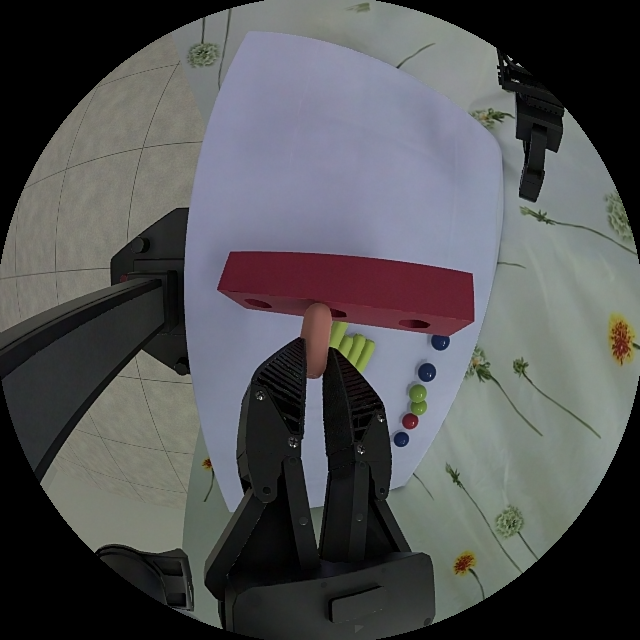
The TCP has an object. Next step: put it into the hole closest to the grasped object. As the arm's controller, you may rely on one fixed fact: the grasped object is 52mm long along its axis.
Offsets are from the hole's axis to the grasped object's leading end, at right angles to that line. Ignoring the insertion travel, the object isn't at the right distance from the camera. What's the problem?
It's too close to the camera.
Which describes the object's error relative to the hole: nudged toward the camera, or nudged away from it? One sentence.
It's nudged toward the camera.
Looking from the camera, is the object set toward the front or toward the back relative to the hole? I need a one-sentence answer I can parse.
It is set toward the front.
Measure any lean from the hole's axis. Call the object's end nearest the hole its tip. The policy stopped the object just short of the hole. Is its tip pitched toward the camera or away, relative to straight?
Its tip is pitched away from the camera.
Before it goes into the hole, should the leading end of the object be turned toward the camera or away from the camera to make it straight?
toward
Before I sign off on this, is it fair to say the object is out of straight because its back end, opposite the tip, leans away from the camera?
No
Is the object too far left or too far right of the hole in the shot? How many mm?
Left, 9.3 mm
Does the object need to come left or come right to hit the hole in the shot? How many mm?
Right, 9.3 mm
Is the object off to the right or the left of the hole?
It's off to the left.
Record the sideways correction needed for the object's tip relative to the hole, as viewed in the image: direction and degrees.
Right, 2.3°
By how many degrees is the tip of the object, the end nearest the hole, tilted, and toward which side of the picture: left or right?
2.3° to the left
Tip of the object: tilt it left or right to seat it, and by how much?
Right by 2.3°
